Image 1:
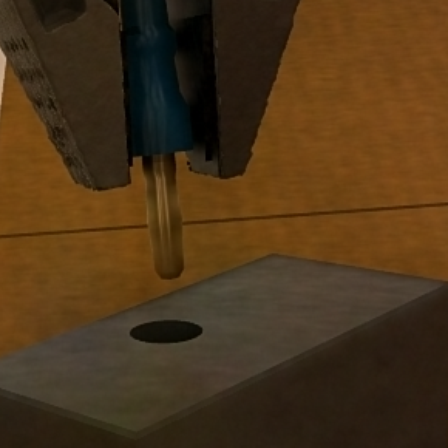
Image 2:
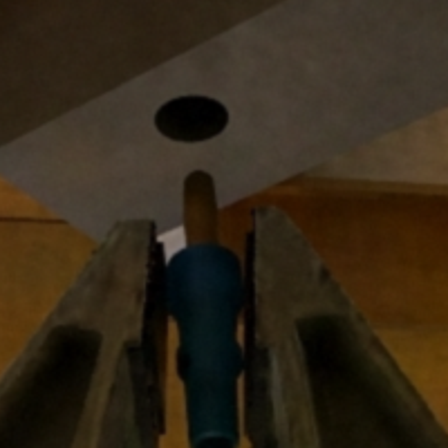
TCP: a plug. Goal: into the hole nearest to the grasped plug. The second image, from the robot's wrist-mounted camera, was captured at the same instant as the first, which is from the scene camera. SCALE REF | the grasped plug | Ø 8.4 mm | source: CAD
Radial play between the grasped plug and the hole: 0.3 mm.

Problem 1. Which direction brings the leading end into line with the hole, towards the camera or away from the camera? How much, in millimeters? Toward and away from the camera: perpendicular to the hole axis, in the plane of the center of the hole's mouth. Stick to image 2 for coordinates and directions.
Towards, 1.8 mm
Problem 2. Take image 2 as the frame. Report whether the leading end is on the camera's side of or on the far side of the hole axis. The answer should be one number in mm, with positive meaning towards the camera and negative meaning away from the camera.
-1.8
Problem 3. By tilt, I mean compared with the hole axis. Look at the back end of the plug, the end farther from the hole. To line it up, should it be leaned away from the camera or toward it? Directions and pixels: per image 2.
Away
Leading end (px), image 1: (170, 279)
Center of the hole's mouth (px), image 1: (166, 331)
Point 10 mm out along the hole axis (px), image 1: (162, 253)
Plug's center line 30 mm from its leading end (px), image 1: (145, 28)
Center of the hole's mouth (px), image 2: (191, 119)
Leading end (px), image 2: (198, 175)
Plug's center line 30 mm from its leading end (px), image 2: (210, 374)
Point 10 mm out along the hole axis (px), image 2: (196, 185)
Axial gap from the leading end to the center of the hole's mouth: 7.2 mm
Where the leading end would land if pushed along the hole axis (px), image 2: (194, 128)
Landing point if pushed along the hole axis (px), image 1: (172, 335)
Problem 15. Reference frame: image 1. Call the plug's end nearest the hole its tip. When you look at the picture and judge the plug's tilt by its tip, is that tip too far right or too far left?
The tip is too far right.
